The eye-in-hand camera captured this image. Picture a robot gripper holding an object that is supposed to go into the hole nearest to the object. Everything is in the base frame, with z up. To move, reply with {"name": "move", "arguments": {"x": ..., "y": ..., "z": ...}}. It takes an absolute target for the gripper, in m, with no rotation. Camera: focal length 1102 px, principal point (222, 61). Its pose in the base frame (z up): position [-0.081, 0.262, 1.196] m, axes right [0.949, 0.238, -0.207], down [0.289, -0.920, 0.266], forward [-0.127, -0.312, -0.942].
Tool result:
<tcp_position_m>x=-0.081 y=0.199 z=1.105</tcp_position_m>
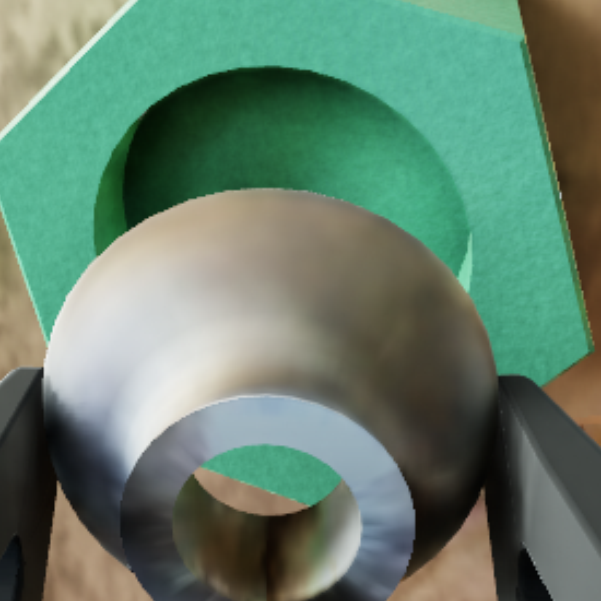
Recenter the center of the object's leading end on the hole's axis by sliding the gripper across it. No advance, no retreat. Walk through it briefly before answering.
Now at x=-0.081 y=0.199 z=1.105
Move by x=-0.004 y=0.002 z=0.000
x: -0.081 - 0.004 = -0.085
y: 0.199 + 0.002 = 0.201
z: 1.105 + 0.000 = 1.105
So: {"name": "move", "arguments": {"x": -0.085, "y": 0.201, "z": 1.105}}
